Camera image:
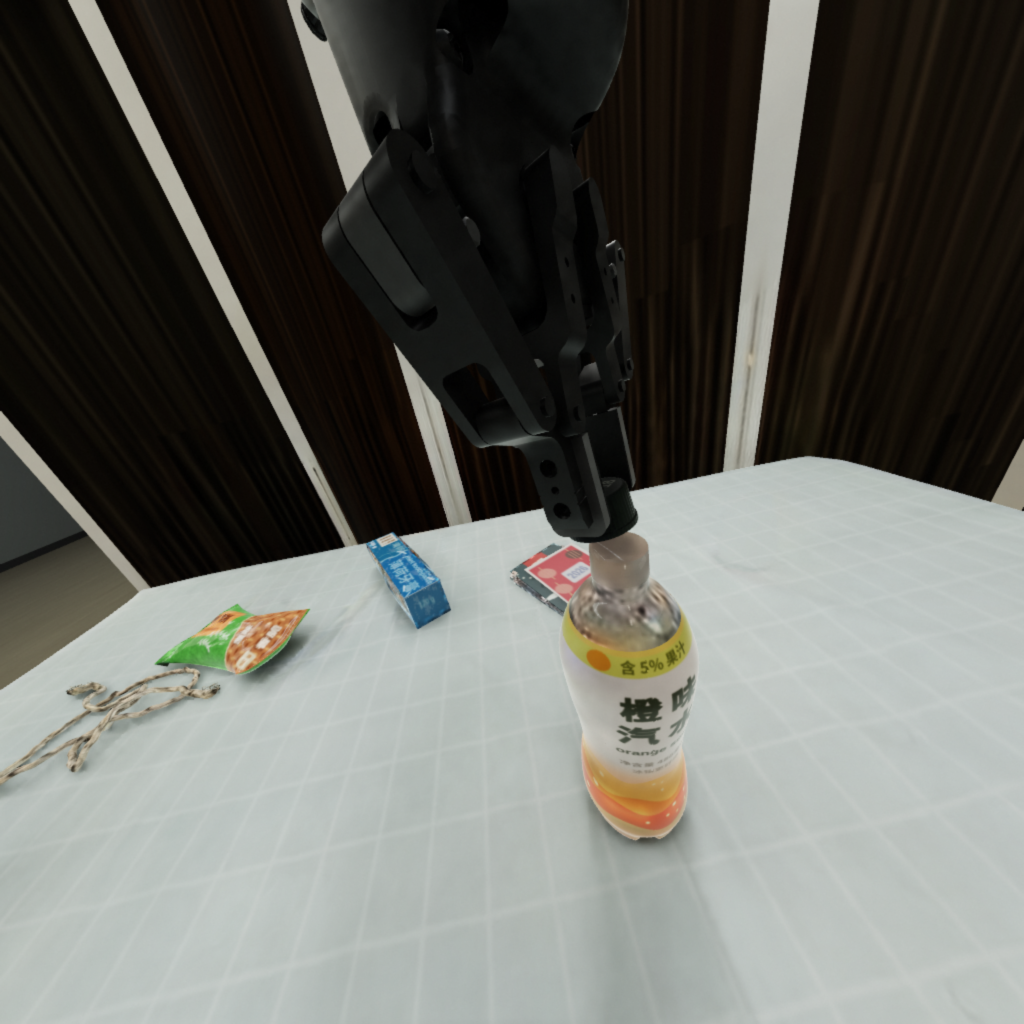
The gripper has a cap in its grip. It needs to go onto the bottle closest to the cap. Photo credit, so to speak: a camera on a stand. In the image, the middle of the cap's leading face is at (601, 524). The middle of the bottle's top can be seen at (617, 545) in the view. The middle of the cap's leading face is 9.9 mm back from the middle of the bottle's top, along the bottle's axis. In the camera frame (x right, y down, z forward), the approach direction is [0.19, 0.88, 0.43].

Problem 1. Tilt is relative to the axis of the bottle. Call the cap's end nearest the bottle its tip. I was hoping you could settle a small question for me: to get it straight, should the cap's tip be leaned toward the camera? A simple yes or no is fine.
No
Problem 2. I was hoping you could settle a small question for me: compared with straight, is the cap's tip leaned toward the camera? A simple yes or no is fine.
Yes
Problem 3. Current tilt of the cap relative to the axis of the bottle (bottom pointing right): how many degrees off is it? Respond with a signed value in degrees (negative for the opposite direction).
11
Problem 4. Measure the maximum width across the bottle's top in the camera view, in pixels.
60
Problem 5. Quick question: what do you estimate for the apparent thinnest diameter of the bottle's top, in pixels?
32
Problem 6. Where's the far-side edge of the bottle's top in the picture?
(616, 530)
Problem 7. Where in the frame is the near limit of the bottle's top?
(619, 562)
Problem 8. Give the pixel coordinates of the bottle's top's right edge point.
(648, 544)
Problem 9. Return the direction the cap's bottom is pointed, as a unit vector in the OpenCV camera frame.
[0.36, 0.88, 0.31]
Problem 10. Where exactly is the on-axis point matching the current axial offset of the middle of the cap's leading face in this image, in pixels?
(616, 526)
